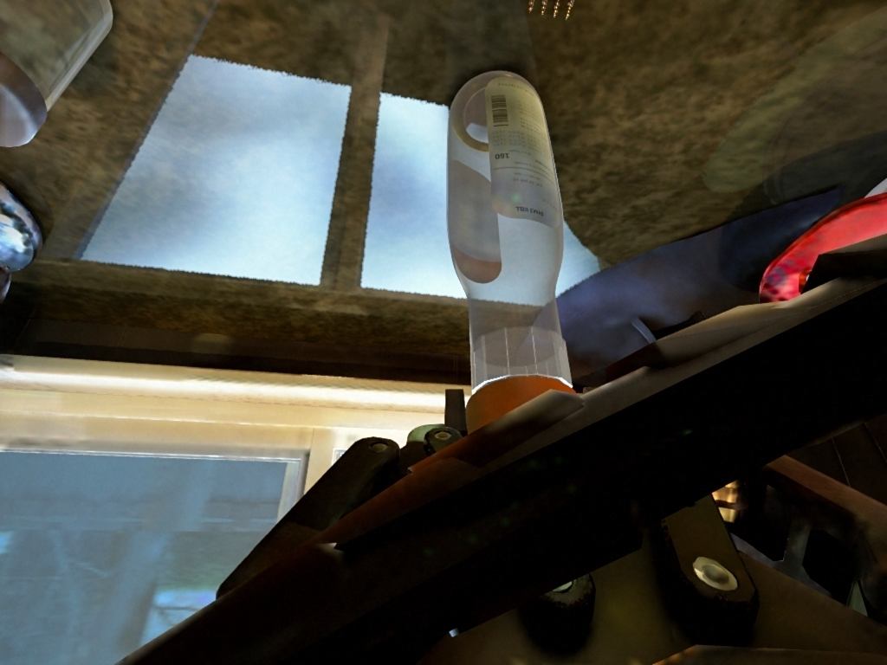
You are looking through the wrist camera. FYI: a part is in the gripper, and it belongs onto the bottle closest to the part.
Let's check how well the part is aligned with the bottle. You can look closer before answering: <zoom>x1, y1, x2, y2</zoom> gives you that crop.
<zoom>450, 340, 620, 510</zoom>
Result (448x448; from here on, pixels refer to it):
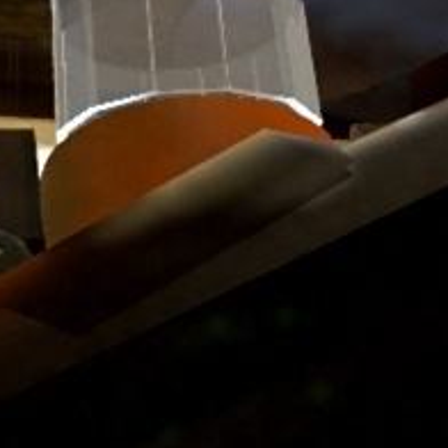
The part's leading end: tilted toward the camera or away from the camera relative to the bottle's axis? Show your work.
Leading end at (186, 173)
10 mm back along its center line: (194, 233)
If it were straight, that would be at (192, 238)
The difference has a component of 3.1 px toward the camera
At about 1.81 px/mm, that's 3.1 / 1.81 = 1.7 mm
Its tail end leans asin(1.7 / 10) = 10° that way, so its leading end points away from the camera
Answer: Away
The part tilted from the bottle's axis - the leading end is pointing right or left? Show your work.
Leading end at (186, 173)
10 mm back along its center line: (194, 233)
If it were straight, that would be at (192, 238)
The difference has a component of 2.4 px right
At about 6.82 px/mm, that's 2.4 / 6.82 = 0.4 mm
Its tail end leans asin(0.4 / 10) = 2° that way, so its leading end points left
Answer: Left
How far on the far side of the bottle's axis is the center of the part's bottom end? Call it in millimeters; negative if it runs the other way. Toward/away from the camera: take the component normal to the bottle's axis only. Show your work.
Leading end at (186, 173), bottle at (185, 139)
Gap along the axis ≈ 5.6 mm
Pushed straight on, it lands at (183, 139)
Its miss has a component of 0.0 px away from the camera
Scale that way ≈ 2.22 px/mm
Offset = 0.0 / 2.22 = 0.0 mm
Answer: 0.0
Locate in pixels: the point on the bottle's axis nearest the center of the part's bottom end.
(188, 173)
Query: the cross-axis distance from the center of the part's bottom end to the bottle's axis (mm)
0.3 mm
